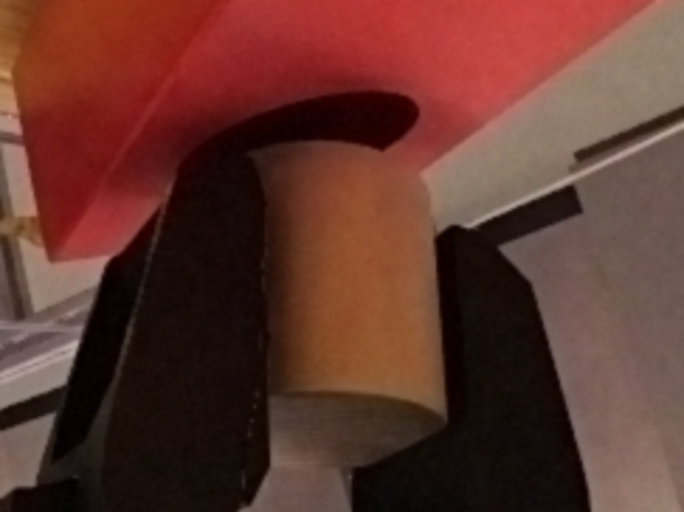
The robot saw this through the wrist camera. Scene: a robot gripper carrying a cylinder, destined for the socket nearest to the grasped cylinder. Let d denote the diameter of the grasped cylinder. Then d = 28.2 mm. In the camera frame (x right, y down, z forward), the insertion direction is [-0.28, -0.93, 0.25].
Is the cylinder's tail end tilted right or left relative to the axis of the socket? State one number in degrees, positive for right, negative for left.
-13.6

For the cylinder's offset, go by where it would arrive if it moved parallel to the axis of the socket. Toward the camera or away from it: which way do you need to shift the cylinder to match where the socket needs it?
Toward

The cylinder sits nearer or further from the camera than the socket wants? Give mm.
Further, 2.2 mm.

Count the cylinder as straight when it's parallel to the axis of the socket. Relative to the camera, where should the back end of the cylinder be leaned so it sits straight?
Away from the camera

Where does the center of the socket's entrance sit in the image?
(299, 148)

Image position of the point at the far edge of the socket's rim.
(308, 182)

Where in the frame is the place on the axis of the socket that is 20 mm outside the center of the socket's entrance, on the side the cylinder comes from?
(345, 304)

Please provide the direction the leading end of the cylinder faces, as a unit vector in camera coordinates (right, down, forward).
[-0.02, -0.85, 0.52]

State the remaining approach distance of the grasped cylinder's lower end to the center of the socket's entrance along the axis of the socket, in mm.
6.7 mm

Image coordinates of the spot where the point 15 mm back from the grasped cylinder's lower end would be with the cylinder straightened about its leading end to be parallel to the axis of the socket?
(349, 320)

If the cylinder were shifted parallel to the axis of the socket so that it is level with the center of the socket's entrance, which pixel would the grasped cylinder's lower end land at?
(300, 153)
